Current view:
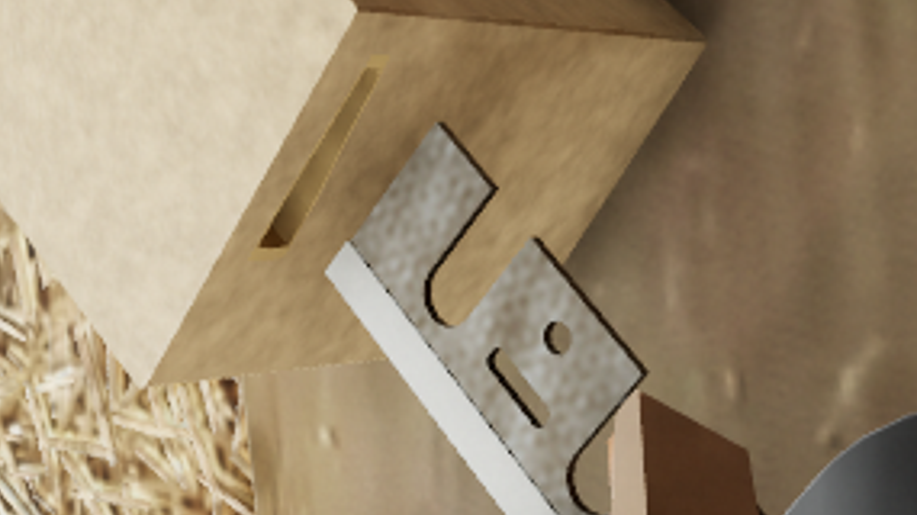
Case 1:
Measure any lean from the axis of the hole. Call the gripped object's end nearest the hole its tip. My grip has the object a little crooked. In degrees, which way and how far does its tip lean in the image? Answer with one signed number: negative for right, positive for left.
-3.3°
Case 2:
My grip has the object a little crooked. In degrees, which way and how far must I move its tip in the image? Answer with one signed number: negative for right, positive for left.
3.3°
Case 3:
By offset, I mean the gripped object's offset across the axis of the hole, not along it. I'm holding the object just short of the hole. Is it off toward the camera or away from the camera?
It's off away from the camera.
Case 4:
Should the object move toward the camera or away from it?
toward
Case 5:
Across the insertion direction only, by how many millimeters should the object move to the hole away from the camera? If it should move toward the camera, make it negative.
-2.5 mm
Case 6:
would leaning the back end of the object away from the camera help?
no
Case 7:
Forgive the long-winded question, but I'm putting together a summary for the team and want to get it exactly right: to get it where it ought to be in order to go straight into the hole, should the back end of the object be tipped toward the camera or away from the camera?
Toward
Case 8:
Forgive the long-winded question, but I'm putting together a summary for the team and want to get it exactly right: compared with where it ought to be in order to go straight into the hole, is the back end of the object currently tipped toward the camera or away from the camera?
Away
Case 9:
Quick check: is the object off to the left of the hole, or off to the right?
It's off to the right.
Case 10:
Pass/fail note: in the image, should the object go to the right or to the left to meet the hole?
To the left
